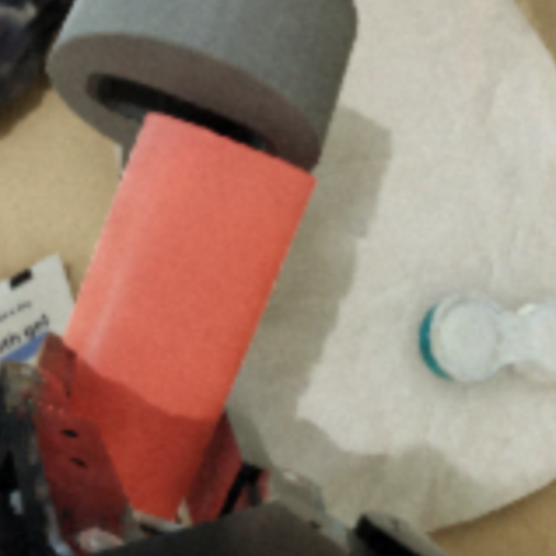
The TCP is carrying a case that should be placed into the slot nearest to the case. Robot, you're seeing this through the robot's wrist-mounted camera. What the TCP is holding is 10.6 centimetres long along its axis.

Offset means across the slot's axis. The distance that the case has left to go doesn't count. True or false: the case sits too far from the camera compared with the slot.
False
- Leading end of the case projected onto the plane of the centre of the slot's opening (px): [237, 132]

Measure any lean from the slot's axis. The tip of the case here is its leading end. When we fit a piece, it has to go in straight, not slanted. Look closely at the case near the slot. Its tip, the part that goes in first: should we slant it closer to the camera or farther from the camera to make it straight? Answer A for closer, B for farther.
B
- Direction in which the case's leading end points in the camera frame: [0.37, -0.91, 0.16]
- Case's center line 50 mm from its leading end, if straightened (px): [157, 353]

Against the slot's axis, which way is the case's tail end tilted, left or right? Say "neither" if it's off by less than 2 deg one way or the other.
neither

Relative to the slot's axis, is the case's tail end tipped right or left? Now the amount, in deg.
Left, 1 deg
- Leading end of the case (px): [231, 149]
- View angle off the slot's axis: 66 deg
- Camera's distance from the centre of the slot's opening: 19.0 cm
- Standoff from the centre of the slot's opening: 4.6 mm
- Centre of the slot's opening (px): [179, 119]
